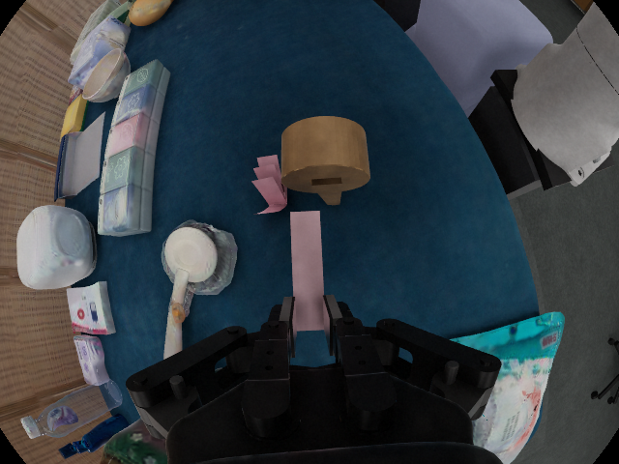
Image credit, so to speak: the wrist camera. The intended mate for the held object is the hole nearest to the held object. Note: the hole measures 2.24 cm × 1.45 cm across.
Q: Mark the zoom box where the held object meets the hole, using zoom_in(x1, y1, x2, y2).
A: zoom_in(180, 100, 390, 310)
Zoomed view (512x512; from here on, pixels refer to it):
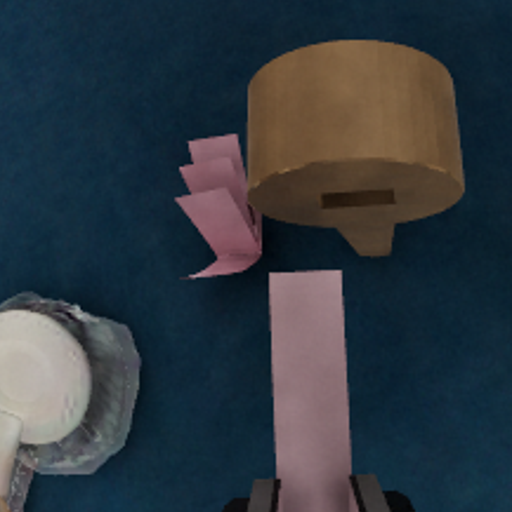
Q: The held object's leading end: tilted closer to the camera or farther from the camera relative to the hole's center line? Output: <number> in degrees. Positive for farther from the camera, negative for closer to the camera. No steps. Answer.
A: 4
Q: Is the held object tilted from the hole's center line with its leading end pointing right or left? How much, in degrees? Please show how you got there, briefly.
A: Leading end at (305,276)
50 mm back along its center line: (313,463)
If it were straight, that would be at (310,462)
The difference has a component of 3.8 px right
At about 3.82 px/mm, that's 3.8 / 3.82 = 1.0 mm
Its back end leans asin(1.0 / 50) = 1° that way, so its leading end points left
Answer: 1 degree left
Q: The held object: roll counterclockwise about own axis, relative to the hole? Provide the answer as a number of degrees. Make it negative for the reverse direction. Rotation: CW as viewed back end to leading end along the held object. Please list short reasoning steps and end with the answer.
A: Across its leading end, its midline runs from (270,278) to (340,275)
Matched to the hole, that would run from (271,279) to (339,273)
So it's rolled about 10° clockwise
Answer: -10
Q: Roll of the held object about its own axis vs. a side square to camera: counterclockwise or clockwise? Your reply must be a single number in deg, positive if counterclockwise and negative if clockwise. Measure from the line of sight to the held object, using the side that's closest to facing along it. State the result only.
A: 0
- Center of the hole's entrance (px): (356,199)
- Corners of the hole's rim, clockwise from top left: (314,194), (393,188), (395,204), (322,209)
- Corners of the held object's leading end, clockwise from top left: (269,273), (340,270), (339,280), (272,283)
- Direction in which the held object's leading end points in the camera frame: [-0.05, -0.98, 0.19]
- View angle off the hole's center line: 72 degrees
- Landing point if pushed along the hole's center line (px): (303,191)
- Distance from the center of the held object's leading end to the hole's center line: 17.6 mm
